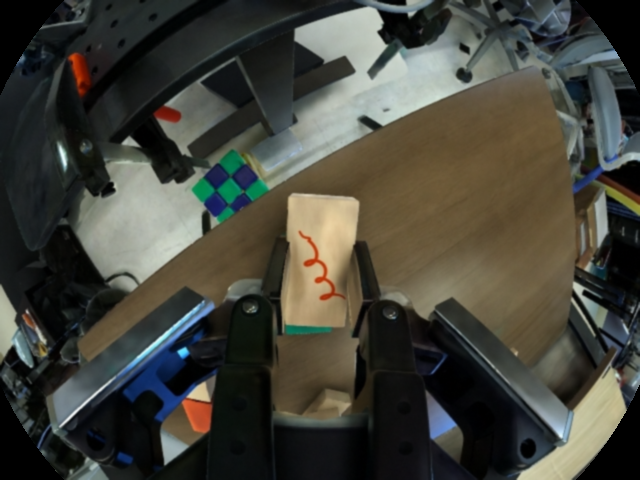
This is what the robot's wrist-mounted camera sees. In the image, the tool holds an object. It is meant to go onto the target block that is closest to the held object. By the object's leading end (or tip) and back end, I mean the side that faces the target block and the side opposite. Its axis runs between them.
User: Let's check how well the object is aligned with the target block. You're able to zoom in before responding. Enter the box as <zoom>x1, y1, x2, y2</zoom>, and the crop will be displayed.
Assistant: <zoom>150, 10, 500, 360</zoom>
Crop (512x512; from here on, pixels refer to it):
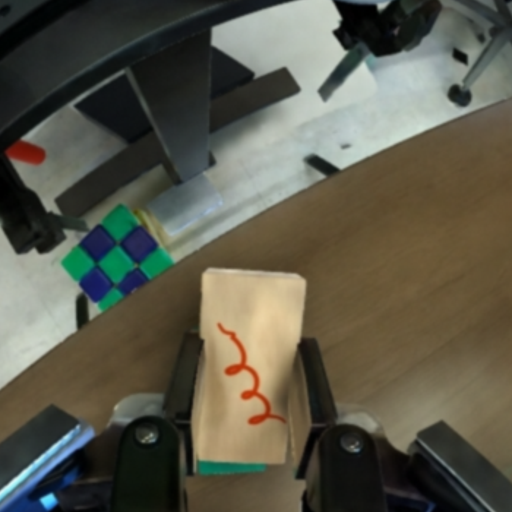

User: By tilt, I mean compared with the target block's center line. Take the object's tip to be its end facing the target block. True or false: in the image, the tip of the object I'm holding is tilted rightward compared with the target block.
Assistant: True

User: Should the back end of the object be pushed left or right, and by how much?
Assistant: Right, 5°
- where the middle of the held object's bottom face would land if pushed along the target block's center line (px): (241, 347)
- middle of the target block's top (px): (230, 415)
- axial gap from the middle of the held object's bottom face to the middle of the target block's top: 16.5 mm
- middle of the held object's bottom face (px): (246, 362)
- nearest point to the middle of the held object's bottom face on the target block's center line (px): (234, 436)

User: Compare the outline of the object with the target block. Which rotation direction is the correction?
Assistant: Counterclockwise

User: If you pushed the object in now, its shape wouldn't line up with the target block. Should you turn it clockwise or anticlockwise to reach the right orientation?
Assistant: Turn it anticlockwise.

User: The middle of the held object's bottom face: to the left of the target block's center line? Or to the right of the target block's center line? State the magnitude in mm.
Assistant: 9.5 mm right
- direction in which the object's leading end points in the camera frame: [-0.02, -0.27, 0.96]
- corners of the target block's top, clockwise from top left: (188, 345), (268, 341), (266, 471), (198, 475)

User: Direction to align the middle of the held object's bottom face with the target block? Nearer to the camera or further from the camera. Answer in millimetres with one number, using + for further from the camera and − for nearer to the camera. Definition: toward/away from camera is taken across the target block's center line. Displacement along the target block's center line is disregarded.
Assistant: 27.1

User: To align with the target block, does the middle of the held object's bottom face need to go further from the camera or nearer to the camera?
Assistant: further
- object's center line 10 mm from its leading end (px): (246, 373)
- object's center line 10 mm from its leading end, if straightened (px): (249, 373)
